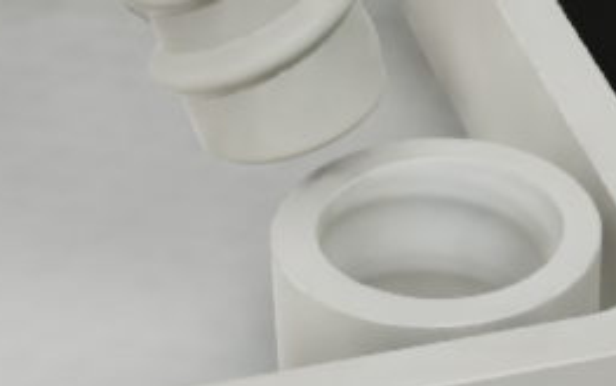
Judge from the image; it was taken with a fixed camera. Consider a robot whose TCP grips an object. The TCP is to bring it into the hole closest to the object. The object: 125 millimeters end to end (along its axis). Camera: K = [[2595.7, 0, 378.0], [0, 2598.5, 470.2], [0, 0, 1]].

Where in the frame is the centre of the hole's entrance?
(439, 226)

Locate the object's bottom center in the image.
(295, 114)

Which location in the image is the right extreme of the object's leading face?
(390, 86)

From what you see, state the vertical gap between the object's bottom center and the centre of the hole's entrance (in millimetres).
4.8

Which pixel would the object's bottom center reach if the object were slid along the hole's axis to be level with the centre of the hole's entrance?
(298, 154)

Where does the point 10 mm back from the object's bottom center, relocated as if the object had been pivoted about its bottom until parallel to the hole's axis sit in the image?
(290, 28)

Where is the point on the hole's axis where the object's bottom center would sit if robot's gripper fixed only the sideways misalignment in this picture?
(439, 186)

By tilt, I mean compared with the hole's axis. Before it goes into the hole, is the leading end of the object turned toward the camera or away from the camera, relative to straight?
toward

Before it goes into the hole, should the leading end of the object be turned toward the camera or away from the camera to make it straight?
away

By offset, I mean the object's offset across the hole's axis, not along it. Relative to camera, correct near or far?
Near

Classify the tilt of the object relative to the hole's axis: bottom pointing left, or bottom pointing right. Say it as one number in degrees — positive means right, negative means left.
16

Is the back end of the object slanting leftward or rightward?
It slants leftward.

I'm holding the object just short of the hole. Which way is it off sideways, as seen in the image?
Left.

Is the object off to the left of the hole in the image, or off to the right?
It's off to the left.
